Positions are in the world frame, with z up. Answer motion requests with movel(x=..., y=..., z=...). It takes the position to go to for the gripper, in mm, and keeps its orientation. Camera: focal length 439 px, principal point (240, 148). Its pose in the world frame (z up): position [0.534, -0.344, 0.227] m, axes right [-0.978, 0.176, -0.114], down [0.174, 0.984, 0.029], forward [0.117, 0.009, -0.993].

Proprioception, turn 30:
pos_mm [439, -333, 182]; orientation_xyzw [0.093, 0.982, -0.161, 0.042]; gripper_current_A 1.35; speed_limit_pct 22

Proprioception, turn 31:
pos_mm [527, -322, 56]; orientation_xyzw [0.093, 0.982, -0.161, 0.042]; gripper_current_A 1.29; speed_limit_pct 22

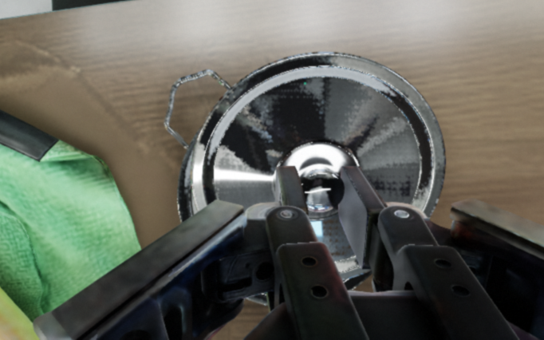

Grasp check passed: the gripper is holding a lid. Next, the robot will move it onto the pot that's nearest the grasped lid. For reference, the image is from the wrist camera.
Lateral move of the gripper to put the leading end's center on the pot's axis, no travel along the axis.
movel(x=541, y=-313, z=56)
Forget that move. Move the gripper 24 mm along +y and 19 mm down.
movel(x=527, y=-298, z=37)
